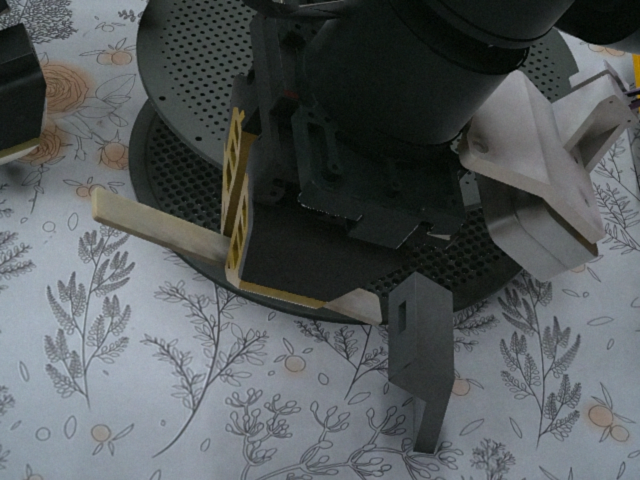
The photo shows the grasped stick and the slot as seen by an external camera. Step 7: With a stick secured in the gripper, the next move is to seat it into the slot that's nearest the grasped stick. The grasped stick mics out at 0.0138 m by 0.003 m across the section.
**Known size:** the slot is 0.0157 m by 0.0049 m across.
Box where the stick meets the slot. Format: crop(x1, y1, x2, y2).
crop(320, 250, 420, 350)
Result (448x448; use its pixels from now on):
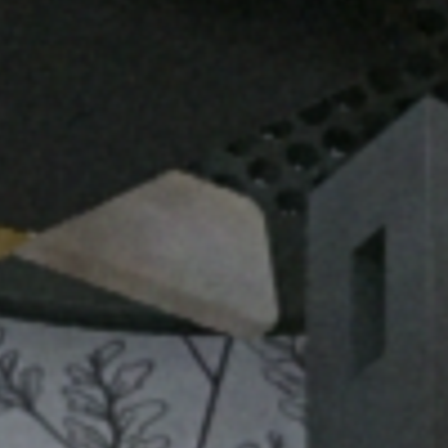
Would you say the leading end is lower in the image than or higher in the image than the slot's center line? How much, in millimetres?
Lower, 3 mm
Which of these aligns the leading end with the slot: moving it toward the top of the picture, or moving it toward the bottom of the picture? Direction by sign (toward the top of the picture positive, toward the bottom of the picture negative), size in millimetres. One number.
+3
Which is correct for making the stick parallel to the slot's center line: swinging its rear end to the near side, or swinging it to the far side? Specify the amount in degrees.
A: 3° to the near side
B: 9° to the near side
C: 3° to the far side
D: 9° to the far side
D
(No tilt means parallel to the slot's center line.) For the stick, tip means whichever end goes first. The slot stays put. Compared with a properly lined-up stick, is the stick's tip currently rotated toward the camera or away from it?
The tip is rotated 9° away from the camera.
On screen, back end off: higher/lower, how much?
Lower, 7°
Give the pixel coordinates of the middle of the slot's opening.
(369,301)
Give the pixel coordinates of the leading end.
(262,274)
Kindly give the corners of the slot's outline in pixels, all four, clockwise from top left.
(351,251), (386,221), (386,352), (351,381)
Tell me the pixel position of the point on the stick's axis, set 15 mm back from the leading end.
(130,224)
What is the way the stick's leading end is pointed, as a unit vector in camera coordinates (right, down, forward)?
[0.78, 0.31, 0.54]
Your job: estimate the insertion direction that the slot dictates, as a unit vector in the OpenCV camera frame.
[0.79, 0.46, 0.41]
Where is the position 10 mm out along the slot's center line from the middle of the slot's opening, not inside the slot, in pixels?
(280,250)
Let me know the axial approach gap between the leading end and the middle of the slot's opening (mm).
10 mm
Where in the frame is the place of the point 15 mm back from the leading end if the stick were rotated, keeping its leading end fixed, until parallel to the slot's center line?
(128,198)
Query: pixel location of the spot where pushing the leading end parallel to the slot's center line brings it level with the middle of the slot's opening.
(349,324)
